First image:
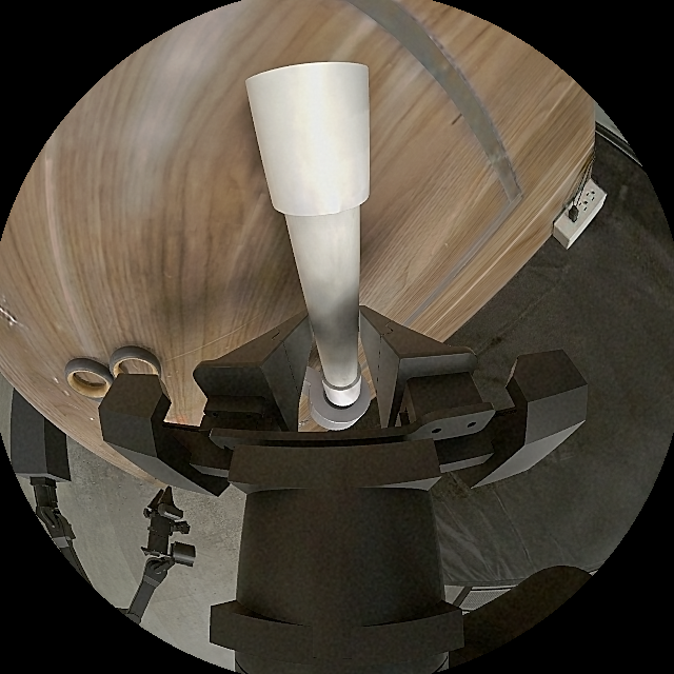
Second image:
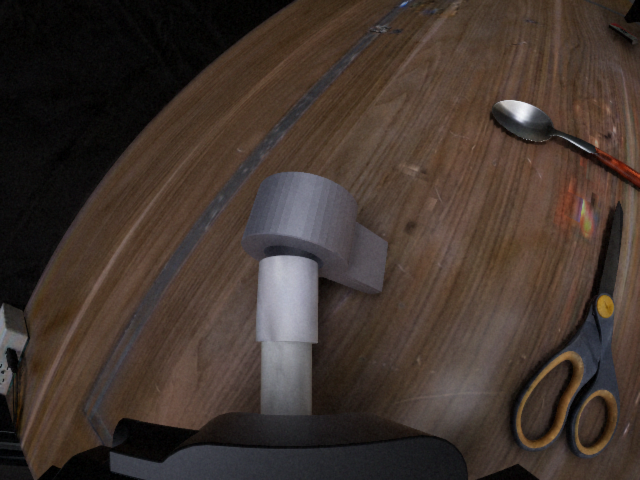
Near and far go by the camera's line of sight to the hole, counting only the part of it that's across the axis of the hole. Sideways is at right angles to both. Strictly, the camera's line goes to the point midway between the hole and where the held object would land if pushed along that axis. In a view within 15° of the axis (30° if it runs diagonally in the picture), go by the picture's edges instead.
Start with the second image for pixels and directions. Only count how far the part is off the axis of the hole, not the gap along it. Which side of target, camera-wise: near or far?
Far.

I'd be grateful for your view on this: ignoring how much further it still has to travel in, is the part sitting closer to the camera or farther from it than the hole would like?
farther

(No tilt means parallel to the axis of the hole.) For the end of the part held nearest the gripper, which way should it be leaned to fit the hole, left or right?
left

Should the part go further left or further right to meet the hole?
right
